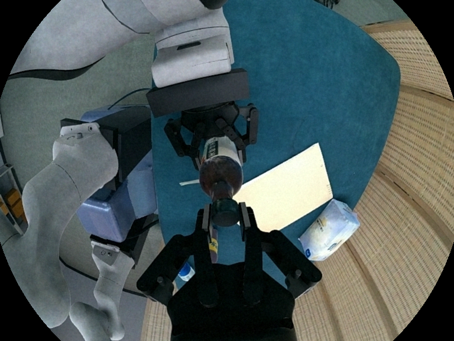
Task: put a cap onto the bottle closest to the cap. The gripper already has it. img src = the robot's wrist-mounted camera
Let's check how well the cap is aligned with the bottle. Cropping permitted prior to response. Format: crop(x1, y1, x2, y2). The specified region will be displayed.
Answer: crop(190, 150, 290, 250)
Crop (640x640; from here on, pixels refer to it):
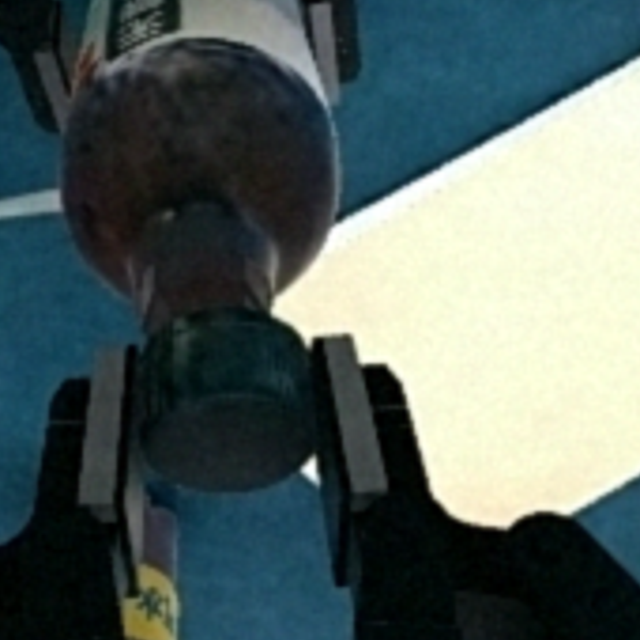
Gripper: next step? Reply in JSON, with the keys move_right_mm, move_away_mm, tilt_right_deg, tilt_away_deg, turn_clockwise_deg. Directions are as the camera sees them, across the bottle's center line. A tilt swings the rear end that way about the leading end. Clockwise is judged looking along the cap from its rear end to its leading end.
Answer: {"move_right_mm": -3.3, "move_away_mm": 3.8, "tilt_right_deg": 0, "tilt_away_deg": -10, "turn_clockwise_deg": 0}
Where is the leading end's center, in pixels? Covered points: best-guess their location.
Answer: [224, 362]
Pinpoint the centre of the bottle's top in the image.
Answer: [204, 323]
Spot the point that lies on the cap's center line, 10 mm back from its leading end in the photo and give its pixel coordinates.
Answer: [227, 408]
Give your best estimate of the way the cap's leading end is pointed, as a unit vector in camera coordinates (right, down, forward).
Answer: [-0.06, -0.63, 0.77]
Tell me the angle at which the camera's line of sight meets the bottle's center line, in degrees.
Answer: 39
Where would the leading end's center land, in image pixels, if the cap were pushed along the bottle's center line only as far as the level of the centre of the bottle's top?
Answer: [221, 307]
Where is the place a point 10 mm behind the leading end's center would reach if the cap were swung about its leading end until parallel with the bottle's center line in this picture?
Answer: [226, 401]
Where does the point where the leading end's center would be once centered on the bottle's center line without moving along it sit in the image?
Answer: [206, 378]
